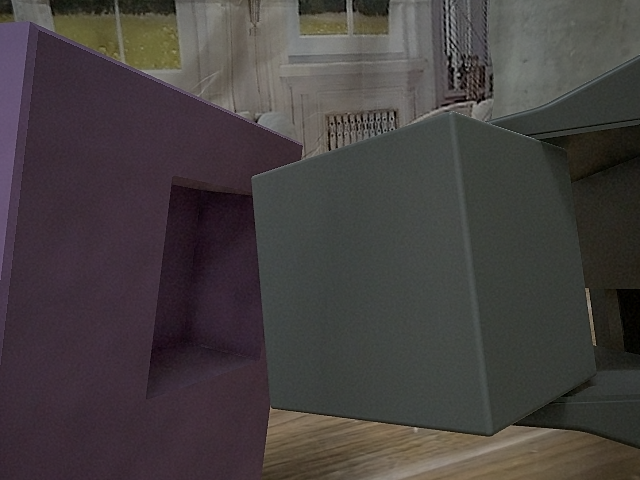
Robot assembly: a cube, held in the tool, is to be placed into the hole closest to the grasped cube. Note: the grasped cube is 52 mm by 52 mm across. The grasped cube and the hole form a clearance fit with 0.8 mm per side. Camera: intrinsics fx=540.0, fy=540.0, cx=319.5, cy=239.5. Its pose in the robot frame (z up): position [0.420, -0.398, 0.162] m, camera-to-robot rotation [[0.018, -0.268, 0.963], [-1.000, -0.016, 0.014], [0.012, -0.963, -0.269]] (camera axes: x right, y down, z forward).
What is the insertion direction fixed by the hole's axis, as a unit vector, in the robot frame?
[0.41, 0.91, 0.00]

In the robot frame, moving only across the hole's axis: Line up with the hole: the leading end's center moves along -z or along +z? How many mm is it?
-z, 4.6 mm

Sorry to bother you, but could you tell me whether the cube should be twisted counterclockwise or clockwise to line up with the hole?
Clockwise

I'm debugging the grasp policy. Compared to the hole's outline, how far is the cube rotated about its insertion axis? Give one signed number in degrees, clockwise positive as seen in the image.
-2°

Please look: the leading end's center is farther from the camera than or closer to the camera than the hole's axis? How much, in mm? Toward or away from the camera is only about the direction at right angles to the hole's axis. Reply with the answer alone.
Farther, 0.6 mm

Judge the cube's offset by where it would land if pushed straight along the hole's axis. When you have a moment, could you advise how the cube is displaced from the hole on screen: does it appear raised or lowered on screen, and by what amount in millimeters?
Raised, 5.3 mm

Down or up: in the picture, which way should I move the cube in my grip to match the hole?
down

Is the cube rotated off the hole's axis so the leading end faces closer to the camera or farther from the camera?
Farther

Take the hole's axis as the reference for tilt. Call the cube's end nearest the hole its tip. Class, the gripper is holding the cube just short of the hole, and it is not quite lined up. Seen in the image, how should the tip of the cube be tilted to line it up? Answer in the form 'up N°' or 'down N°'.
up 11°

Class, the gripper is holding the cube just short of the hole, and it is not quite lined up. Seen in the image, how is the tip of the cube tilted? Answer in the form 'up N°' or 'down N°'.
down 11°

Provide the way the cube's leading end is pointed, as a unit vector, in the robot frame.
[0.61, 0.73, -0.31]

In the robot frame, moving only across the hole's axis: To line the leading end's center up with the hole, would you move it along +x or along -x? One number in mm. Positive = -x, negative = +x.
2.4
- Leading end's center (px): (336, 283)
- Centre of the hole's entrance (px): (223, 283)
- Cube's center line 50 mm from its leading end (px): (527, 264)
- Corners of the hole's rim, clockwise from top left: (172, 175), (280, 198), (259, 360), (145, 400)
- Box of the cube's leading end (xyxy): [249, 176, 405, 409]
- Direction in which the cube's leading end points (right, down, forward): [-0.72, 0.13, 0.68]
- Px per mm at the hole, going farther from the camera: 2.0
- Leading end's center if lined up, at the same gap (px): (332, 303)
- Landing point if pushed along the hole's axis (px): (228, 265)
